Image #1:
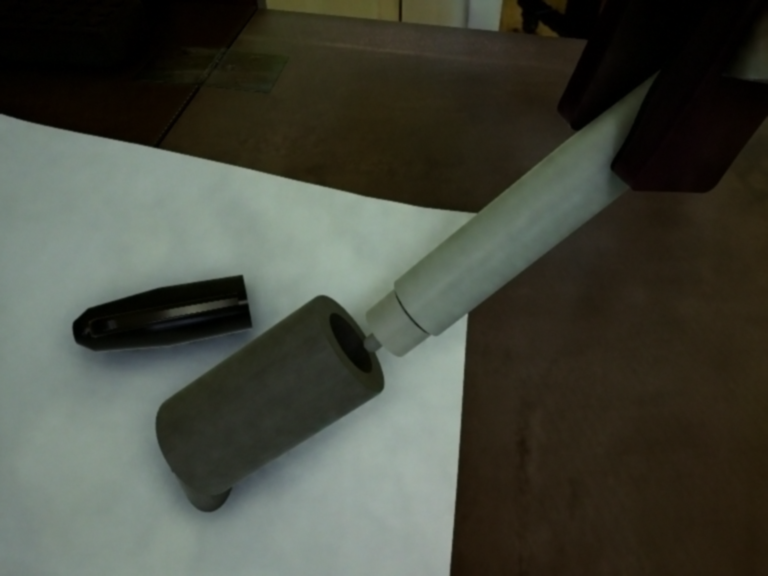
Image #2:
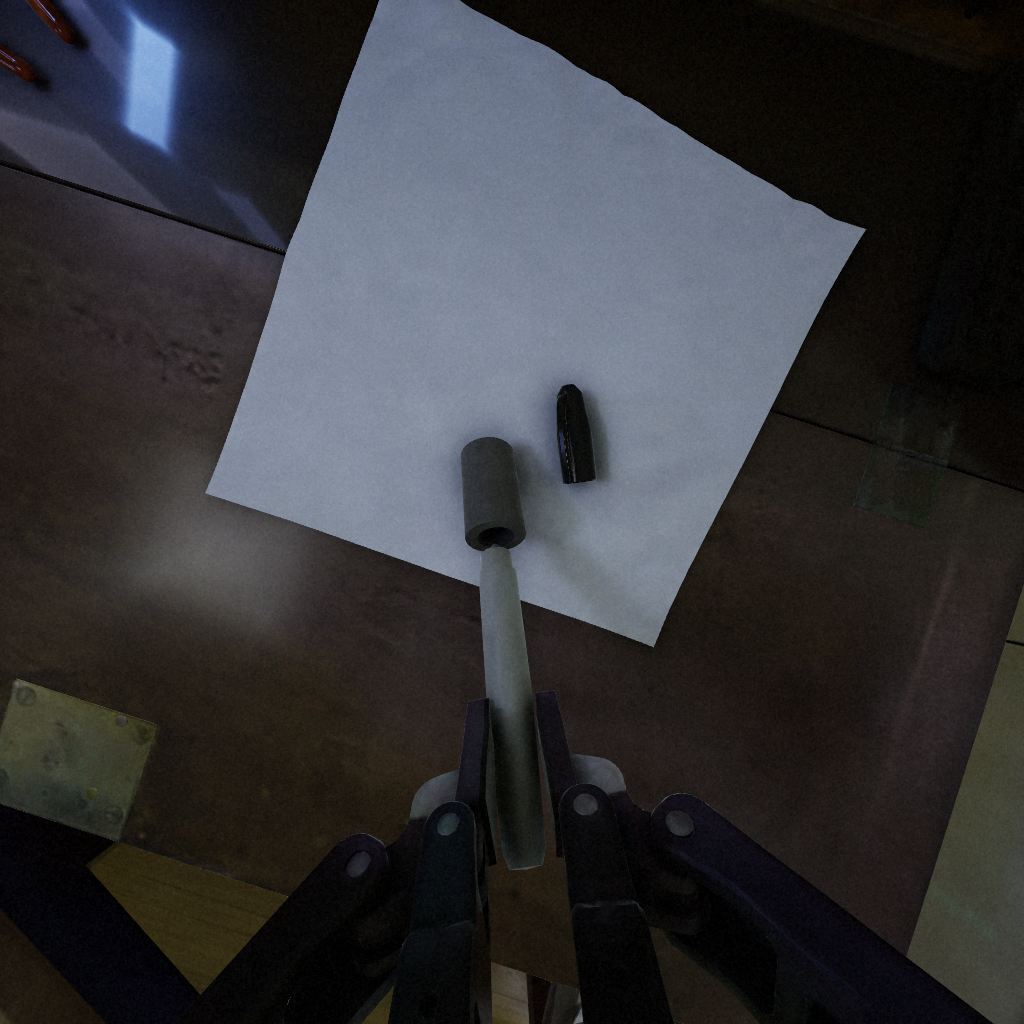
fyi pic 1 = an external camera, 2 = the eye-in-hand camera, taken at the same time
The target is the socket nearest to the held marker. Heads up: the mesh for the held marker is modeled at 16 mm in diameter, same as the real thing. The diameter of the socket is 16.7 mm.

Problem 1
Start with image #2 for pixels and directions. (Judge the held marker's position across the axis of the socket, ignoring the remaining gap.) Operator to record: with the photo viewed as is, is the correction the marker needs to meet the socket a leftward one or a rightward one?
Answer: Rightward
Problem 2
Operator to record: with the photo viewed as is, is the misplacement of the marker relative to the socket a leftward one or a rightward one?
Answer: Leftward
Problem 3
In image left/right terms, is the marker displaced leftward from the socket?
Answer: Yes
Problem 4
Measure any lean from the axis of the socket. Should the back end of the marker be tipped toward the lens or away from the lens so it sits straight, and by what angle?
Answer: Away from the lens, 7.8°
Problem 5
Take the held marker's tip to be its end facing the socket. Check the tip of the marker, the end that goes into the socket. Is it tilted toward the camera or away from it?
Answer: Away from it
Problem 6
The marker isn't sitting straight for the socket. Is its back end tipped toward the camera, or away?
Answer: Toward
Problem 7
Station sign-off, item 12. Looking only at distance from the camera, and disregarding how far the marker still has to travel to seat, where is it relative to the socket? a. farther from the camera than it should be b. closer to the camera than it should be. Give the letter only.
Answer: a
